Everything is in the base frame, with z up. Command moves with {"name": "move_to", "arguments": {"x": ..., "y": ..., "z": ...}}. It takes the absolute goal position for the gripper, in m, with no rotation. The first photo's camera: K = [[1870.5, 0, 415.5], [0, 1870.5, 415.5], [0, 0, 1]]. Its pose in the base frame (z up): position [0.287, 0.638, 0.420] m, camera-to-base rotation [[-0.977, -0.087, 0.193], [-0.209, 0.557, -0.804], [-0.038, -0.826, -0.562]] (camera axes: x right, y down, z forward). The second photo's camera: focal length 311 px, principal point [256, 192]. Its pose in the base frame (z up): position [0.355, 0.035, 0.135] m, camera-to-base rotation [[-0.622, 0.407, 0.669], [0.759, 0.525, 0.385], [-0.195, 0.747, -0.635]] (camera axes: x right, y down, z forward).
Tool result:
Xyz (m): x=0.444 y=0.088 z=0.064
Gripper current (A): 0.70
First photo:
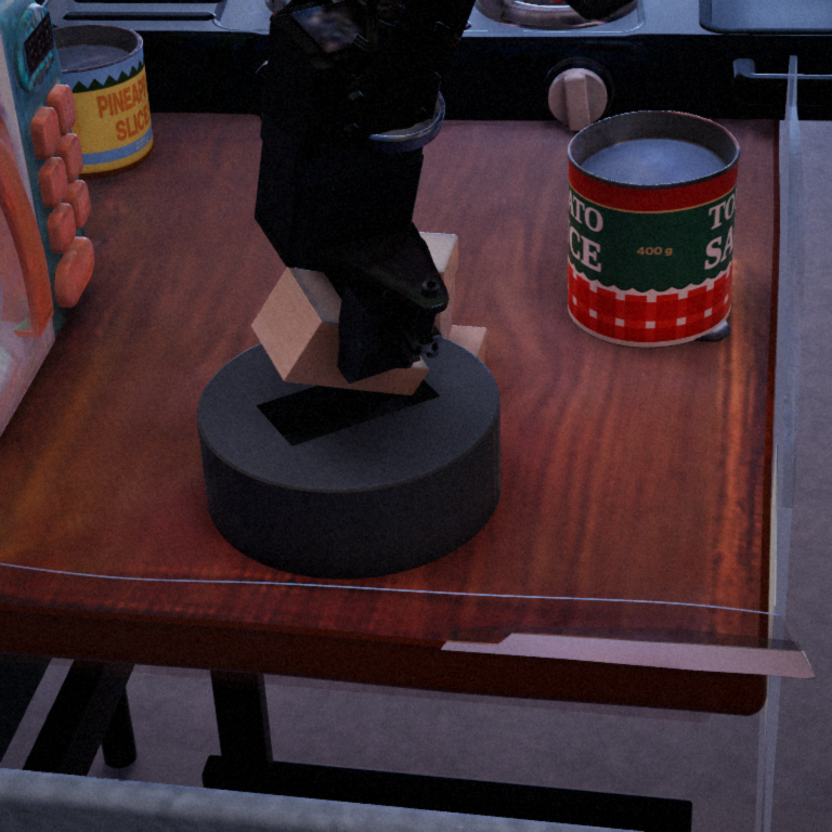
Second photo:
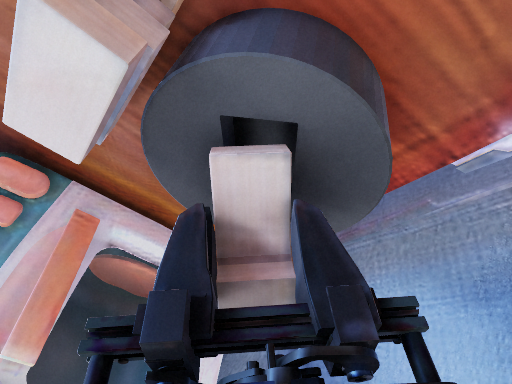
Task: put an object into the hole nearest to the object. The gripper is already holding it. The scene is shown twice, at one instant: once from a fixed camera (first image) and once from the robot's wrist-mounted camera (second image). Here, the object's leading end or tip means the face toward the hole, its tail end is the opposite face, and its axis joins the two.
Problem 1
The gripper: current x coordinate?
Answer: 0.444 m

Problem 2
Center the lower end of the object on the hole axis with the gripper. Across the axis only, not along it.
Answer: {"name": "move_to", "arguments": {"x": 0.440, "y": 0.085, "z": 0.064}}
